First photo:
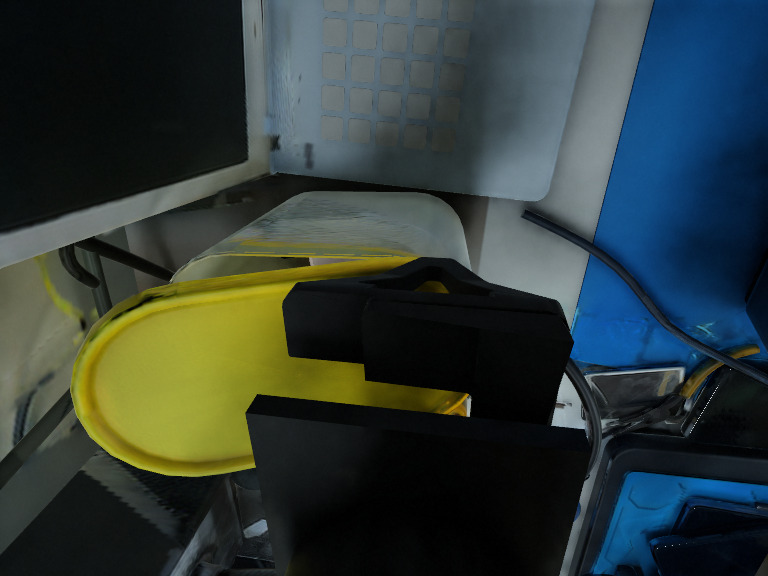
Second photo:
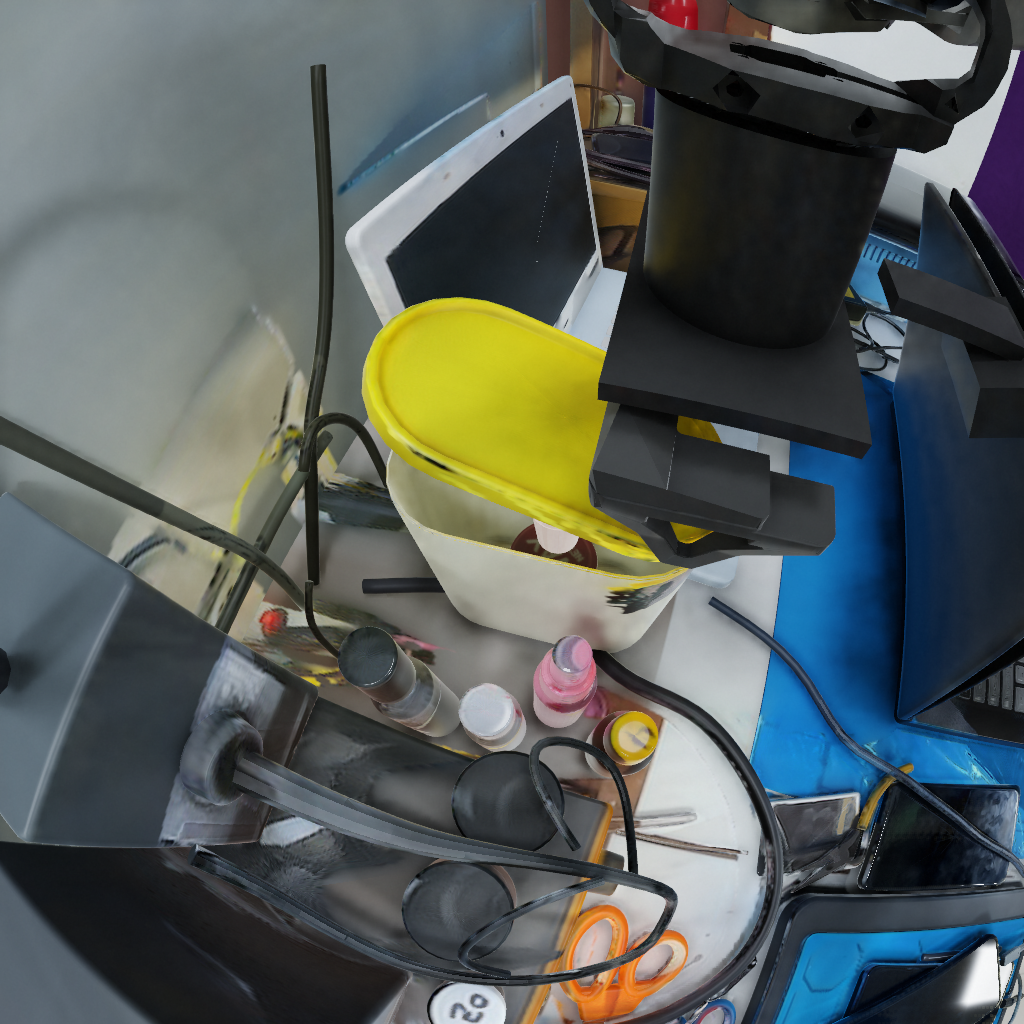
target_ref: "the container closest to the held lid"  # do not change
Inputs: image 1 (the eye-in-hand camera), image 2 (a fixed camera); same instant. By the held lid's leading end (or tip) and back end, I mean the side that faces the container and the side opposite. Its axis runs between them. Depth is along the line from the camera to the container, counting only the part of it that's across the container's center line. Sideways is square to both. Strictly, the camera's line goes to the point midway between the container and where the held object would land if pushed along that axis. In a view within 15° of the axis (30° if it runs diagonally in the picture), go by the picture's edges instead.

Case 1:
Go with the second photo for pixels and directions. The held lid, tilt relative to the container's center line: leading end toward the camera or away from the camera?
Away
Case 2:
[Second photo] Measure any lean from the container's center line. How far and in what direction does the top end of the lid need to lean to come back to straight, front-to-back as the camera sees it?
6° away from the camera
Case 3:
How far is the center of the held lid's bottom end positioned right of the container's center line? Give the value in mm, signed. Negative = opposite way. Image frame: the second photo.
3
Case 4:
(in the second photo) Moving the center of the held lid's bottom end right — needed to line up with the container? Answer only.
No
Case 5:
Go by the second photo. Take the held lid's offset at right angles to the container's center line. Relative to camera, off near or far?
Far
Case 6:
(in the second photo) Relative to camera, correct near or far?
Near
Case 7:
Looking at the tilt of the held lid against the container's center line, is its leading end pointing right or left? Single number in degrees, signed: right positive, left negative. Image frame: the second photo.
-21
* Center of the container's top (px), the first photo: (317, 332)
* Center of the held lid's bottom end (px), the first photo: (299, 363)
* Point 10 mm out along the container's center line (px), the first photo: (311, 343)
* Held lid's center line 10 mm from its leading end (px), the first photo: (301, 377)
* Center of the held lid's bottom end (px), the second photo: (558, 427)
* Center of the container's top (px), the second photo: (551, 478)
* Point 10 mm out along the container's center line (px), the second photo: (551, 465)
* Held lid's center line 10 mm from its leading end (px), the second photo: (567, 414)
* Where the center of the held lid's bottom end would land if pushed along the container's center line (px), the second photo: (556, 471)
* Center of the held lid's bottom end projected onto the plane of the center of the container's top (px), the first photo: (319, 325)
